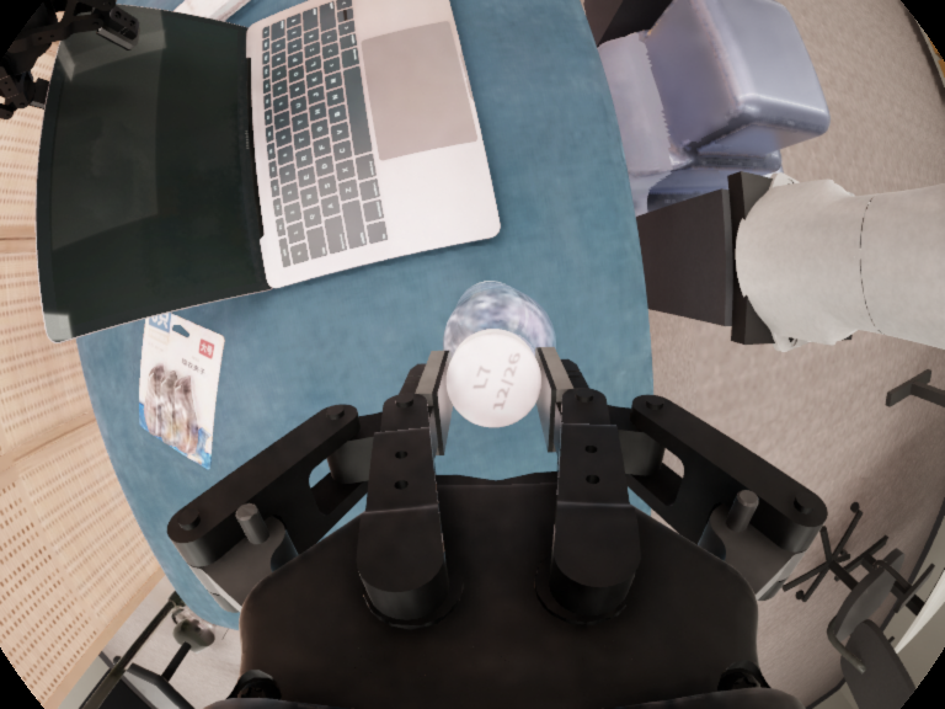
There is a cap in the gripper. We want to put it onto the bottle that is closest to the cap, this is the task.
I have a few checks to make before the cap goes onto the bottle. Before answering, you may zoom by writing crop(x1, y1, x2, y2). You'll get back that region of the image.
crop(390, 290, 560, 460)
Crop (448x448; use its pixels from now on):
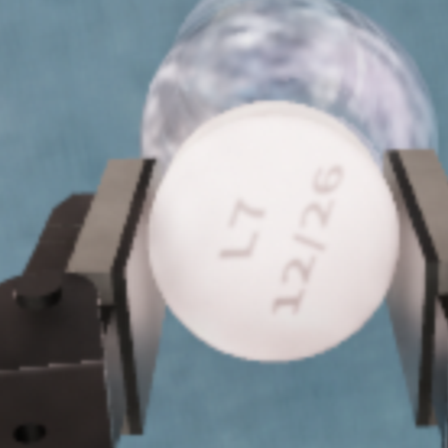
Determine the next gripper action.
Tilt the cap's back end 2° right and 4° toward the bottom of the picture, pivoting on its leading end. Move the cap 5.7 mm right. Then slide it straight on.
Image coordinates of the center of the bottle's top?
[304, 192]
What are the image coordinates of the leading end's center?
[272, 215]
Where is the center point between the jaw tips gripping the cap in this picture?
[273, 235]
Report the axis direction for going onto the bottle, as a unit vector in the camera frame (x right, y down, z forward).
[0.00, -0.20, 0.98]
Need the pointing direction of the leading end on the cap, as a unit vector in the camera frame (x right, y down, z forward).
[0.04, -0.13, 0.99]
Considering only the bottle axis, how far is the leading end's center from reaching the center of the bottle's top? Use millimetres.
Hard to tell from nearly end-on: about 11 to 28 mm. A side view would settle it.
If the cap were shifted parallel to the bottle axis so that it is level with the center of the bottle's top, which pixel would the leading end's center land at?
[267, 191]
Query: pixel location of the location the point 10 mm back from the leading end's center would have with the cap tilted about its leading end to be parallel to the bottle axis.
[276, 233]
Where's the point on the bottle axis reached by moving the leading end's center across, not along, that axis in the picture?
[312, 216]
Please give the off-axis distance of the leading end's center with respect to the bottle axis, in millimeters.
5.7
